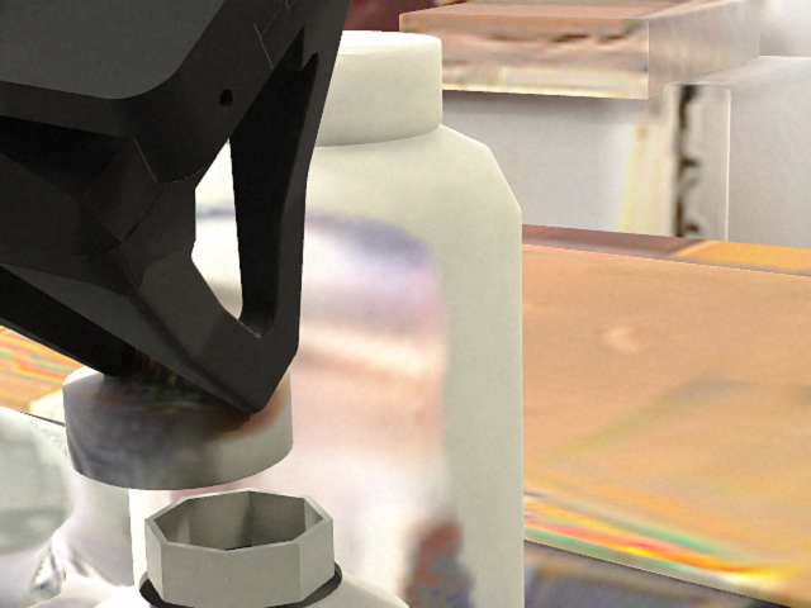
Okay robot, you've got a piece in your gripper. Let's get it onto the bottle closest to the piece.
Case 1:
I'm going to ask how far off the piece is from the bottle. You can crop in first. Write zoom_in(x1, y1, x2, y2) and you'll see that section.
zoom_in(0, 178, 430, 608)
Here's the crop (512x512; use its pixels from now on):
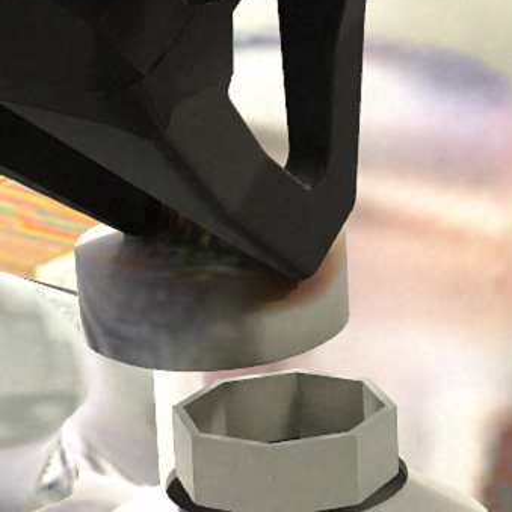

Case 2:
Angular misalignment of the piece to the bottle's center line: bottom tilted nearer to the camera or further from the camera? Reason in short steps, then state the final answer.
If it were straight, the piece would be seen about 72° from end-on
It's seen about 70° from end-on
Its tail end leans 72 - 70 = 2° nearer to the camera, so its bottom points further from the camera
Final answer: Further

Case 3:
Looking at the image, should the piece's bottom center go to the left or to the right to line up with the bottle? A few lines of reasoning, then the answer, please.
Bottom at x=216, y=326, bottle at x=283, y=405
Gap along the axis ≈ 12.3 mm
Pushed straight on, it lands at x=220, y=409
Its miss has a component of 63.5 px to the left
Scale that way ≈ 7.15 px/mm
Offset = 63.5 / 7.15 = 8.9 mm
Final answer: Right

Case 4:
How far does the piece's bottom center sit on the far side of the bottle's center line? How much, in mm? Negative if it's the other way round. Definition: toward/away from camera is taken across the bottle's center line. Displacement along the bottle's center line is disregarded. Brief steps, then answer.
Bottom at x=216, y=326, bottle at x=283, y=405
Gap along the axis ≈ 12.3 mm
Pushed straight on, it lands at x=220, y=409
Its miss has a component of 0.3 px nearer to the camera
Scale that way ≈ 2.5 px/mm
Offset = 0.3 / 2.5 = 0.1 mm
Final answer: -0.1
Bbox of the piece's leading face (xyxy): [81, 282, 348, 375]
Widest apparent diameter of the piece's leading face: 269 px
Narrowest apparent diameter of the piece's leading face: 91 px
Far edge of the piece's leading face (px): x=216, y=283
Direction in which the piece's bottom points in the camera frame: [0.03, 0.96, 0.27]
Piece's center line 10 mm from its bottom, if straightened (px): x=212, y=257
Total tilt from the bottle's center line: 2°
